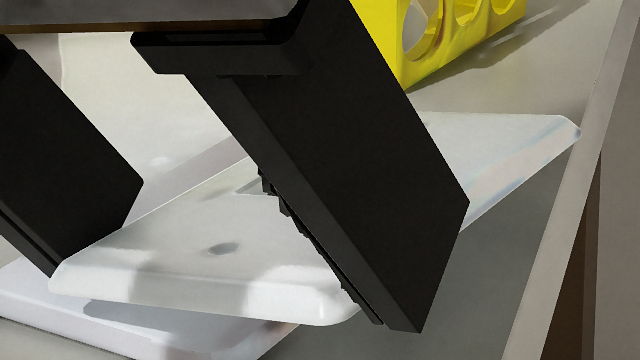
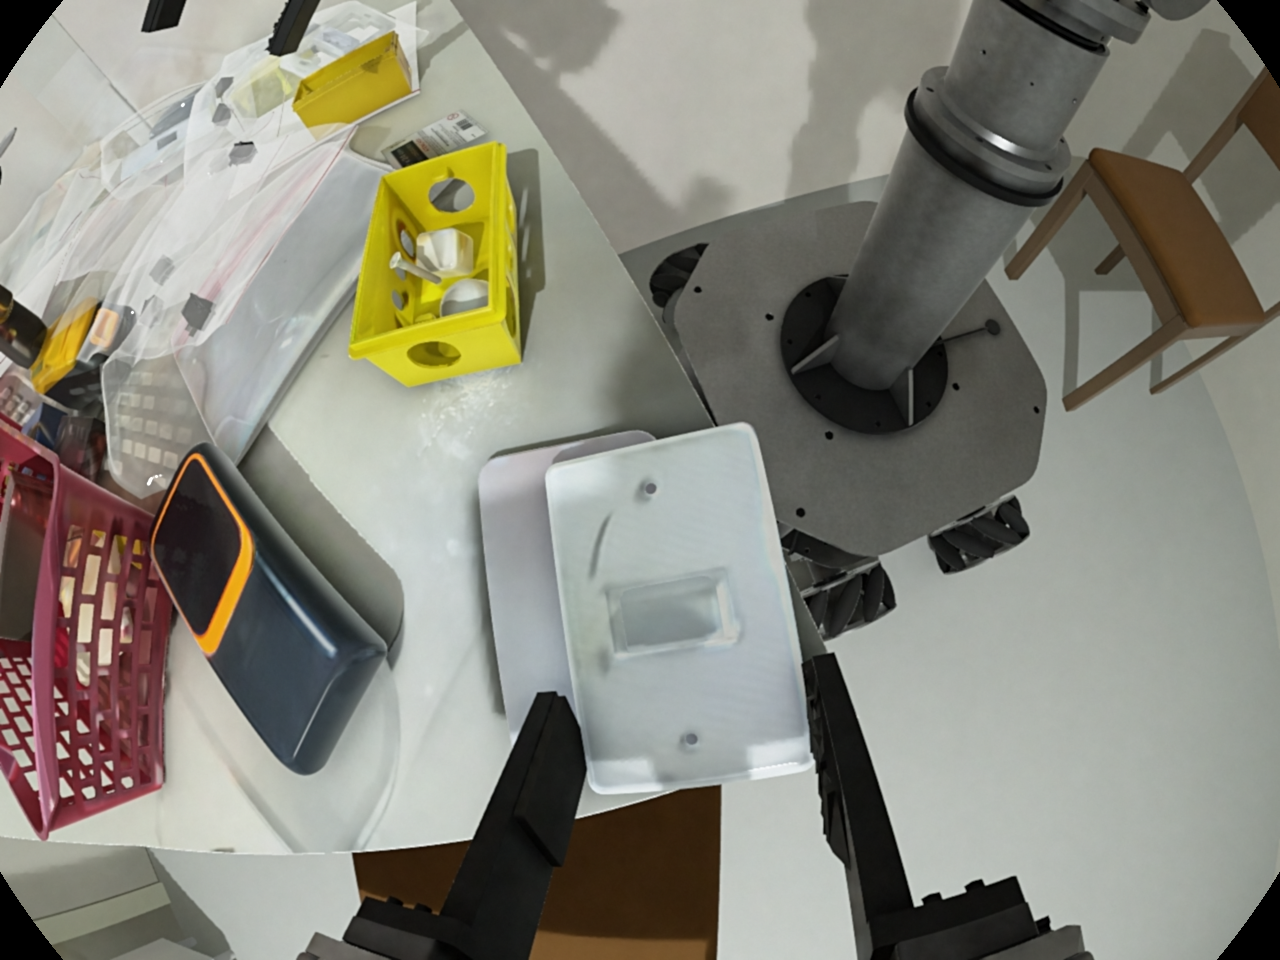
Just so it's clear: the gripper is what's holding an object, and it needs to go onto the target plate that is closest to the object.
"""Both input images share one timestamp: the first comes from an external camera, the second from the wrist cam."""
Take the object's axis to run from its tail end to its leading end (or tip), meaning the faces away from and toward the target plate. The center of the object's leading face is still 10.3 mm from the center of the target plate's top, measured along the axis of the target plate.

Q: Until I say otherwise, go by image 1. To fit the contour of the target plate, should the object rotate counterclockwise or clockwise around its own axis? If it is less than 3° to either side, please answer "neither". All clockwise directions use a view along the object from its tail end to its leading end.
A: neither
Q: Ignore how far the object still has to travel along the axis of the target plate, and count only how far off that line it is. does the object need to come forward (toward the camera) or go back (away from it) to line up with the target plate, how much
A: back, 23.4 mm
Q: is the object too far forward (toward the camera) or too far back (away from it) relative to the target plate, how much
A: too far forward, 23.4 mm
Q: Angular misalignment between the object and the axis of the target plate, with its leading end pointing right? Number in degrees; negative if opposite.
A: 6
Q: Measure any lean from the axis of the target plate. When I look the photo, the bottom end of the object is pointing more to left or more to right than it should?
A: right
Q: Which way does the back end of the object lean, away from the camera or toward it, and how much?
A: Away from the camera, 6 degrees.
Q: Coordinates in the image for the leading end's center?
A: (334, 209)
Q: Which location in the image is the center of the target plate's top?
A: (246, 212)
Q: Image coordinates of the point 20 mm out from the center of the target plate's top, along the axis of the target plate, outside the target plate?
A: (240, 133)
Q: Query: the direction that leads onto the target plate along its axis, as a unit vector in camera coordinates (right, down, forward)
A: [0.05, 0.91, 0.40]
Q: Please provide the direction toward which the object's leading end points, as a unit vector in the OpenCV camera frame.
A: [0.16, 0.94, 0.31]
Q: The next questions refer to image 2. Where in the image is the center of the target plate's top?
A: (582, 603)
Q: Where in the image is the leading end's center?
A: (673, 613)
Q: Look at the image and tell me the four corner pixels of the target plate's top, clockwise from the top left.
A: (475, 460), (653, 425), (710, 754), (515, 774)
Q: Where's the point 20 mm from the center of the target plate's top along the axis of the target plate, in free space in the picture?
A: (569, 602)
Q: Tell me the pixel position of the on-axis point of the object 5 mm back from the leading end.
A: (670, 613)
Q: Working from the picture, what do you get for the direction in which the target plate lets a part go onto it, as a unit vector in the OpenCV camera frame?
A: [0.09, 0.25, 0.96]
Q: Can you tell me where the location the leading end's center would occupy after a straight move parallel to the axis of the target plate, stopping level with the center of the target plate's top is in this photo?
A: (674, 613)
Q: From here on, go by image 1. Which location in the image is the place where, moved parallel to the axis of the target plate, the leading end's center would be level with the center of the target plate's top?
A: (336, 251)
